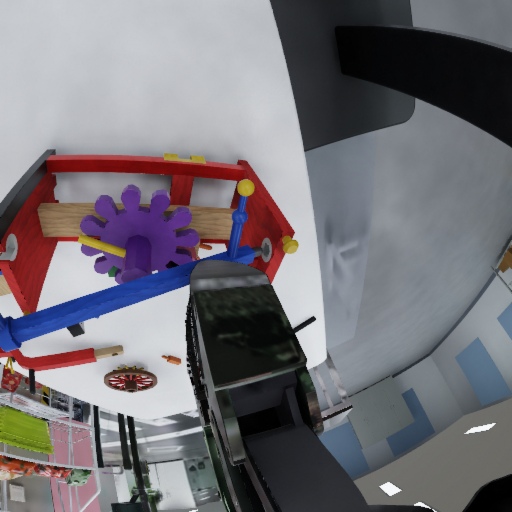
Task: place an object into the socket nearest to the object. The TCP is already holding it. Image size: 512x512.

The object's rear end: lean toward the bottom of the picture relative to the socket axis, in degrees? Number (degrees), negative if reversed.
15.2
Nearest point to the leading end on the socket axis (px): [260, 249]
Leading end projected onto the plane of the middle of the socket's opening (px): [266, 250]
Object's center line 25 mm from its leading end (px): [226, 261]
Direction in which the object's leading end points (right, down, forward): [0.78, -0.26, 0.57]
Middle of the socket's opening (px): [266, 249]
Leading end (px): [261, 250]
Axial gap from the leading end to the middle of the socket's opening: 3.9 mm
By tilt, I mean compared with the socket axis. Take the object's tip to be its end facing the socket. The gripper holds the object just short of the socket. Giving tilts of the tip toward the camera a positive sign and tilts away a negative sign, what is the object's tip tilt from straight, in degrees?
-12.5°
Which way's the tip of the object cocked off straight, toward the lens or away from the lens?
Away
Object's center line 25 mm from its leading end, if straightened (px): [221, 249]
